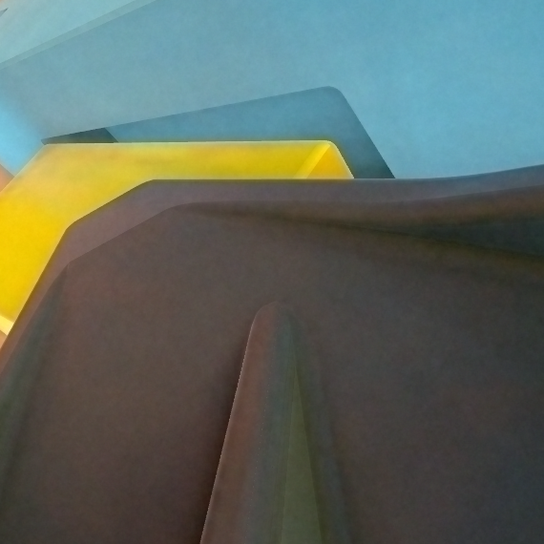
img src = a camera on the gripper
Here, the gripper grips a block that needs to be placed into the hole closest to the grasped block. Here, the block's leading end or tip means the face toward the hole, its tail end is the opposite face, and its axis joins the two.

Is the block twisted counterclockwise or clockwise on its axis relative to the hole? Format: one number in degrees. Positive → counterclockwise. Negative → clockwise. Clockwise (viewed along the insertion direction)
-2

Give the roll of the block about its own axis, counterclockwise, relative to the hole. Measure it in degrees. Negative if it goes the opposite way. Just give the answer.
-2

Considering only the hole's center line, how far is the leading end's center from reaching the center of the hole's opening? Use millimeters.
2.6 mm

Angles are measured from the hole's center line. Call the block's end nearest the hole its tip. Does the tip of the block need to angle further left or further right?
Further left

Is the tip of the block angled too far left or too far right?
Too far right

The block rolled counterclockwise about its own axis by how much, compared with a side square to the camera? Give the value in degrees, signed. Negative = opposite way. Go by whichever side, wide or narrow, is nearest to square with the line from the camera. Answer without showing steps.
-33

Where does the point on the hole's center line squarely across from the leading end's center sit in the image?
(204, 214)

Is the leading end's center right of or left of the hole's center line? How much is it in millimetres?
right, 0.6 mm

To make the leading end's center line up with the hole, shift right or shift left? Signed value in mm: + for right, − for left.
-0.6

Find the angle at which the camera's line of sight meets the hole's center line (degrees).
65°

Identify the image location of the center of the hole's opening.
(213, 200)

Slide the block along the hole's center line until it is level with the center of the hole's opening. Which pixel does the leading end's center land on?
(218, 201)

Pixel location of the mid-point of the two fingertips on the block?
(193, 290)

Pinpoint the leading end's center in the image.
(209, 215)

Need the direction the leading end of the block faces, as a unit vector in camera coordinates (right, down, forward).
[0.56, -0.76, 0.33]
